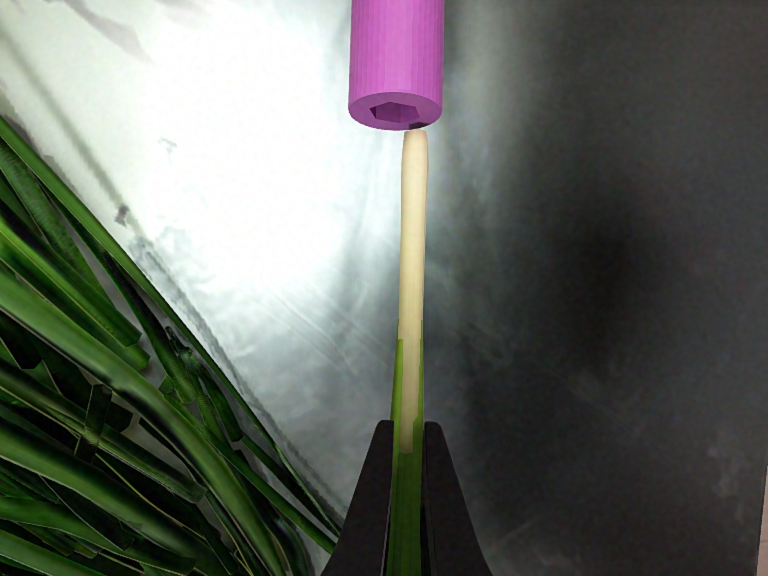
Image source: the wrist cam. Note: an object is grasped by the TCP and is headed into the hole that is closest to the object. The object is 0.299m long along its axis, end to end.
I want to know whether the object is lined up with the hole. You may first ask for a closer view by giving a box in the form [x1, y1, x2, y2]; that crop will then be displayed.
[340, 60, 540, 260]
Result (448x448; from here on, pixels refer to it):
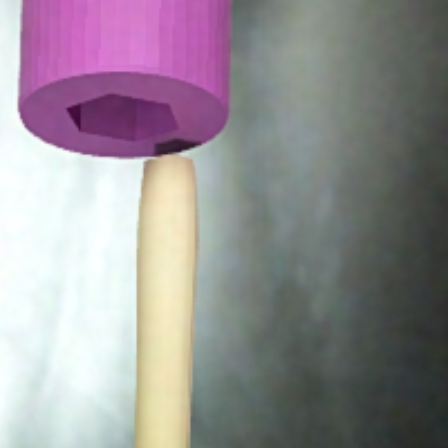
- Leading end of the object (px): (170, 154)
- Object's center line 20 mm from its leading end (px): (165, 335)
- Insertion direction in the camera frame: [0.03, -1.00, 0.09]
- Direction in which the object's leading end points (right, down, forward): [0.03, -1.00, 0.09]
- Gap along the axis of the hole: 1.8 mm
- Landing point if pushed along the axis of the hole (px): (170, 137)
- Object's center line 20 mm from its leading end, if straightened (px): (166, 335)
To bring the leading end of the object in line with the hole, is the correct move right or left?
Left
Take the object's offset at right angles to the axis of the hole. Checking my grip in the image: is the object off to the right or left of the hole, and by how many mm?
Right, 5.1 mm
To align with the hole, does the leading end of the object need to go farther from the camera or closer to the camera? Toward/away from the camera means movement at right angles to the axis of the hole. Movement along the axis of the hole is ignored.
Closer
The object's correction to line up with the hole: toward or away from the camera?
Toward
